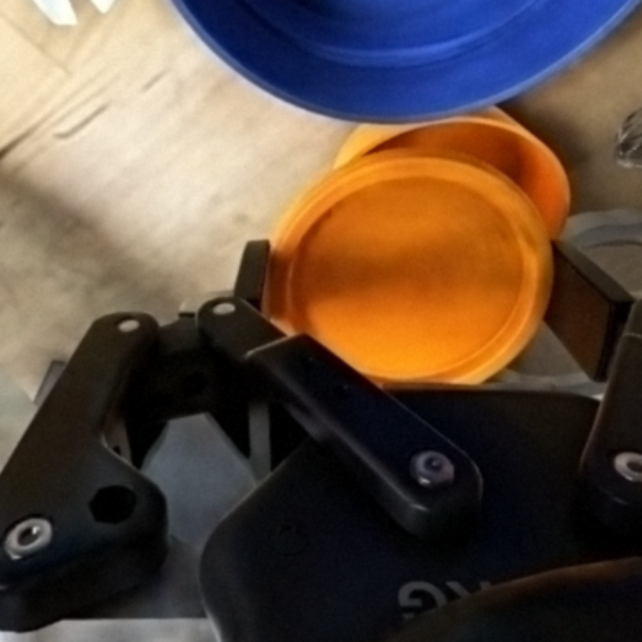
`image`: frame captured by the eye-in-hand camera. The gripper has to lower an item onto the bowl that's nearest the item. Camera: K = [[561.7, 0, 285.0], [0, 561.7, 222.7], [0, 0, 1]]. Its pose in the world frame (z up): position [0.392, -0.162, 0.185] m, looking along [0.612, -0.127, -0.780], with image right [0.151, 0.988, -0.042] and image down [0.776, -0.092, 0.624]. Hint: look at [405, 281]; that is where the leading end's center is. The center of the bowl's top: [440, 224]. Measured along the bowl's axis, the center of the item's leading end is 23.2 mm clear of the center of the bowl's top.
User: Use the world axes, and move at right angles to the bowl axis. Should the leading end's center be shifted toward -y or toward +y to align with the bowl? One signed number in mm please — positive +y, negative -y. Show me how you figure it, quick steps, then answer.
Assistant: Move to the right ≈ 13.7 mm, along [-0.16, 0.99, 0.00]
Move away from the viewer ≈ 1.9 mm, along [0.99, 0.16, 0.00]
y: 13.7 × 0.99 + 1.9 × 0.16 = 13.9 mm
Answer: 13.9

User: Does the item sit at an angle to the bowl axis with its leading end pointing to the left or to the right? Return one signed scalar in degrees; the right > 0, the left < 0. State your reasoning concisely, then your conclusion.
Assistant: Leading end at [405, 281]
10 mm back along its center line: [411, 299]
If it were straight, that would be at [409, 307]
The difference has a component of 3.7 px to the right
At about 3.8 px/mm, that's 3.7 / 3.8 = 1.0 mm
Its back end leans asin(1.0 / 10) = 6° that way, so its leading end points to the left
Answer: -6

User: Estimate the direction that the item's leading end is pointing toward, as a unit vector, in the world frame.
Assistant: [0.27, -0.06, -0.96]

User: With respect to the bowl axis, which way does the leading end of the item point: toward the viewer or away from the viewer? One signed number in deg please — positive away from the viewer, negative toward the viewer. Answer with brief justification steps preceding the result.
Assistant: If it were straight, the item would be seen about 45° from end-on
It's seen about 30° from end-on
Its back end leans 45 - 30 = 15° toward the viewer, so its leading end points away from the viewer
Answer: 15

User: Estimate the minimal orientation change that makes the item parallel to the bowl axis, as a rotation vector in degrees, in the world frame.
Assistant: [3, 16, 0]

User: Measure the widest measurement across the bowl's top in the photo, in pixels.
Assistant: 253

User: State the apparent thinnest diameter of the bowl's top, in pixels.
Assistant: 185

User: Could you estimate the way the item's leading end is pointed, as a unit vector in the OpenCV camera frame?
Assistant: [0.03, -0.39, 0.92]

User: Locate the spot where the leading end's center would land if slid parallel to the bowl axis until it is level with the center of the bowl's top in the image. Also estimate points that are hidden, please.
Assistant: [395, 229]
